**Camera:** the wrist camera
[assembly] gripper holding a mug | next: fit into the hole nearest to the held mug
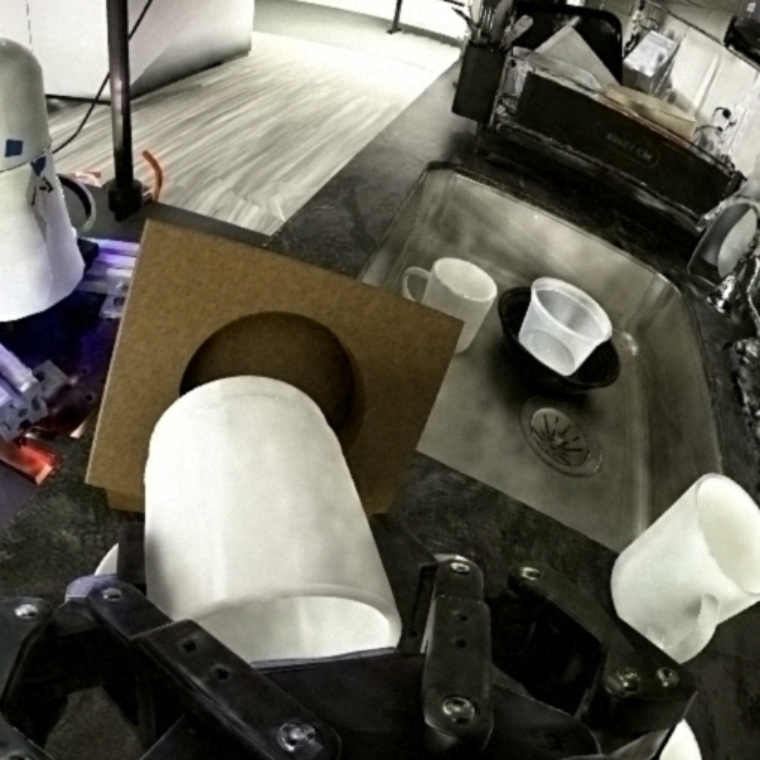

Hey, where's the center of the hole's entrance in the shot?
(273, 406)
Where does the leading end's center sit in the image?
(239, 449)
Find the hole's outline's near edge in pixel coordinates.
(246, 315)
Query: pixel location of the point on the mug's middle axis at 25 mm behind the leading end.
(248, 498)
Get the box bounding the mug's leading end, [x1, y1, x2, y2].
[149, 373, 326, 510]
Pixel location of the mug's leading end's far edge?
(260, 506)
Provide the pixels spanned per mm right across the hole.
2.5
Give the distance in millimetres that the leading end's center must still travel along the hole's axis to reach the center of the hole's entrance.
17.2 mm
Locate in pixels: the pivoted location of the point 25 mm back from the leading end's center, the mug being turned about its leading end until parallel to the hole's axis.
(245, 478)
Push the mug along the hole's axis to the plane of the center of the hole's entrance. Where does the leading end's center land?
(236, 432)
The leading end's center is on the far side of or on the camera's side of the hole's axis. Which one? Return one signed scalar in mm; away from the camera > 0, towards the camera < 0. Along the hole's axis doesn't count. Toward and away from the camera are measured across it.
6.1
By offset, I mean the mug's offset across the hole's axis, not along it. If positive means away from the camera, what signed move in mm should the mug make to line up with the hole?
-6.1 mm
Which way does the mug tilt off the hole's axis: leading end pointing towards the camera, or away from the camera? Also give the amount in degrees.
19° towards
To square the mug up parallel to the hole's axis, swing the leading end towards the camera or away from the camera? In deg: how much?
19° away
